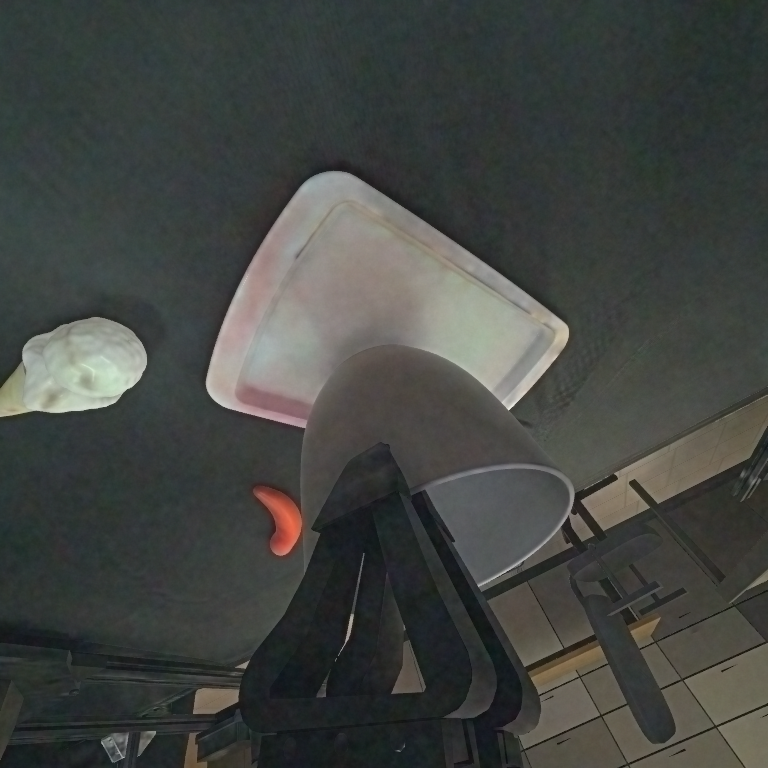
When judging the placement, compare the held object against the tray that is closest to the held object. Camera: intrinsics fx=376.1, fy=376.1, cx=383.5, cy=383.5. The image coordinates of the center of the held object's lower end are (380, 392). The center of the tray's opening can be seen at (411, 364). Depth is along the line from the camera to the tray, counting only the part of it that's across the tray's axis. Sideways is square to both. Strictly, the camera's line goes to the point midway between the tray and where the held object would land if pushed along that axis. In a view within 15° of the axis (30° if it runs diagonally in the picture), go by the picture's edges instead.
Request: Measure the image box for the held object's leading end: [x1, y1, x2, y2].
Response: [321, 343, 436, 432]
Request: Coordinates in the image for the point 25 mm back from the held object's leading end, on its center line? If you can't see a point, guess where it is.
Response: (391, 419)
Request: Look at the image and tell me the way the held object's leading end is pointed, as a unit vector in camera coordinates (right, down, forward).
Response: [-0.27, -0.64, 0.72]
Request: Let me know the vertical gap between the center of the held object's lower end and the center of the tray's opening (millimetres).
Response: 5.2
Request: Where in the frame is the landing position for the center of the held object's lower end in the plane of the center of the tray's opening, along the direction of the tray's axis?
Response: (378, 387)
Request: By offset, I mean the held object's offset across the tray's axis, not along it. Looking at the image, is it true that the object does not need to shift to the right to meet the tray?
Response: No
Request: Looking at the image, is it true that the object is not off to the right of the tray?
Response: Yes
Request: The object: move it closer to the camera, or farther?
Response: Closer
